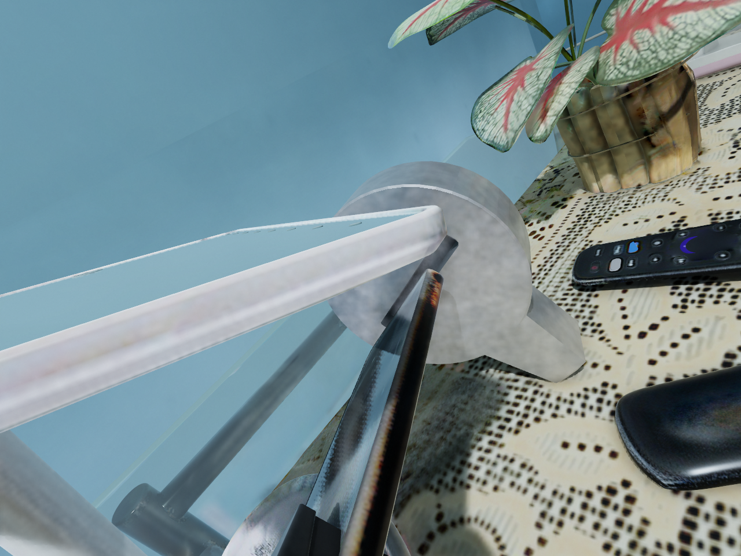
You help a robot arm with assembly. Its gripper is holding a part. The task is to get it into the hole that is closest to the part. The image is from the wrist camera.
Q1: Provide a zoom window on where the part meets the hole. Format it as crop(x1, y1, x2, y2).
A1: crop(120, 136, 540, 556)
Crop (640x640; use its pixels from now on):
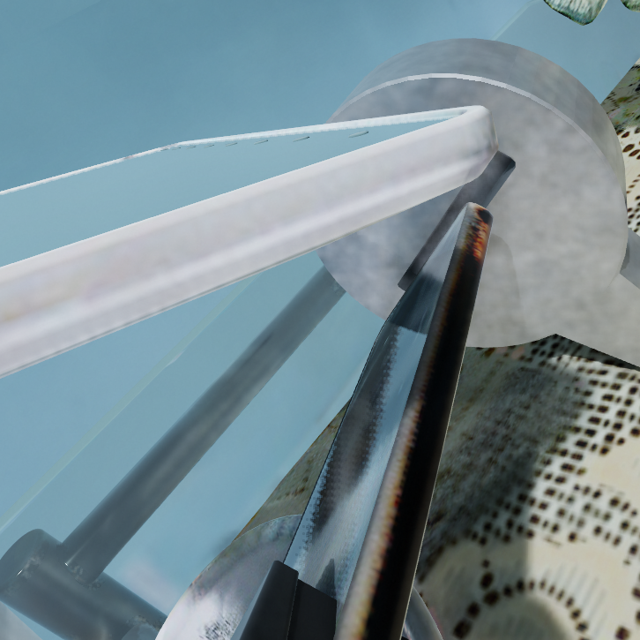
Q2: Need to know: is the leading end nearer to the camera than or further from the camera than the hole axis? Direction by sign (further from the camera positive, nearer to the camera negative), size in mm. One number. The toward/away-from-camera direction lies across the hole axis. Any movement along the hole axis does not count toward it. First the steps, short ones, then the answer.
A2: Leading end at (432, 272), hole at (450, 231)
Gap along the axis ≈ 13.9 mm
Pushed straight in, it lands at (440, 250)
Its miss has a component of 21.9 px further from the camera
Scale that way ≈ 1.97 px/mm
Offset = 21.9 / 1.97 = 11.1 mm
Answer: +11.1
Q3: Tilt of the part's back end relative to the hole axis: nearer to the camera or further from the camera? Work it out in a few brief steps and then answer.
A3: If it were straight, the part would be seen about 42° from end-on
It's seen about 38° from end-on
Its back end leans 42 - 38 = 4° nearer to the camera, so its leading end points further from the camera
Answer: nearer
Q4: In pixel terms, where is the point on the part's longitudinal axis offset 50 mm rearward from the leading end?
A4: (400, 365)
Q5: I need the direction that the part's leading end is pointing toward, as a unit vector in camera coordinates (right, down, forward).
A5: [0.27, -0.50, 0.82]
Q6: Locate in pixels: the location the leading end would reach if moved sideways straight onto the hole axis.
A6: (443, 252)
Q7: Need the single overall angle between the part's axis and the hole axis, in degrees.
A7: 4 degrees
